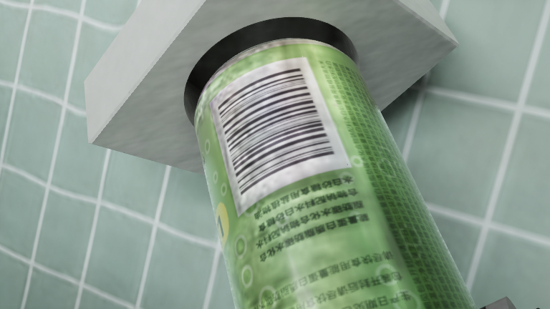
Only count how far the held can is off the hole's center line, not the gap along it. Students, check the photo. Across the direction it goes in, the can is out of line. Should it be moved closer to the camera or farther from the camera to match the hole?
Closer
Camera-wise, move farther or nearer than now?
Nearer
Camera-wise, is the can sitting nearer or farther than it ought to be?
farther
